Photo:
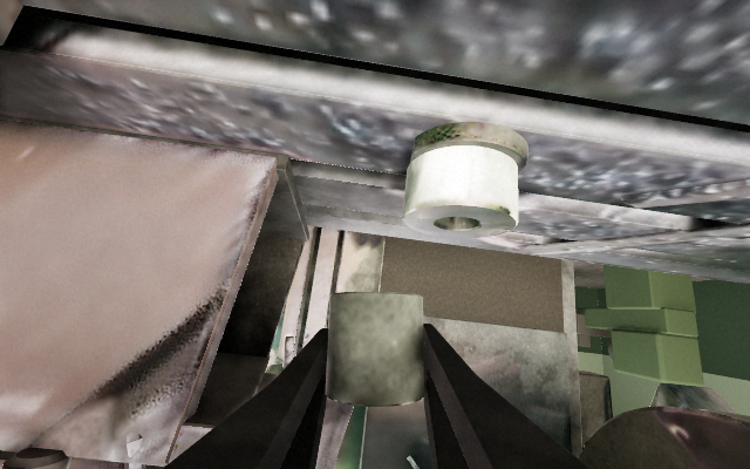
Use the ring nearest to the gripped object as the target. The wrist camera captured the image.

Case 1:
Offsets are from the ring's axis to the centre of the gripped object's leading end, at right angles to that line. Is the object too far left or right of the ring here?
left

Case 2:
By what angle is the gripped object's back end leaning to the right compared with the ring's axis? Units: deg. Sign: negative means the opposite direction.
+6

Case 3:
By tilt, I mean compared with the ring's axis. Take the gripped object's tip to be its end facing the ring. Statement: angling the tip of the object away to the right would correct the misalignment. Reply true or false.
true

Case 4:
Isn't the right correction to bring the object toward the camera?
Yes

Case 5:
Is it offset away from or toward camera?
Away

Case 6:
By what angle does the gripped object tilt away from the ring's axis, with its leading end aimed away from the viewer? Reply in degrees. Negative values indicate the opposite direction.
0

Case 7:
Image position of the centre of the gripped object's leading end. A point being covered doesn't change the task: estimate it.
[376, 295]

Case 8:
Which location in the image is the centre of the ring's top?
[457, 224]

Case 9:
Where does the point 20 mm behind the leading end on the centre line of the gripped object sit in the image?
[375, 353]

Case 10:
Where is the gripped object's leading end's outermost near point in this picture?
[370, 291]

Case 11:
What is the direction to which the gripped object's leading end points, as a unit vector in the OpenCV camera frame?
[0.02, -0.96, 0.26]

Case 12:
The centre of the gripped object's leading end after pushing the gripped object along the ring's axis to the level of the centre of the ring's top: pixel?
[384, 222]

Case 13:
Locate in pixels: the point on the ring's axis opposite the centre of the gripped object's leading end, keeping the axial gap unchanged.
[453, 303]

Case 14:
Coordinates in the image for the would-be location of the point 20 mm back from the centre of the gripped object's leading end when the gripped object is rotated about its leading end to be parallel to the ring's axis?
[370, 352]
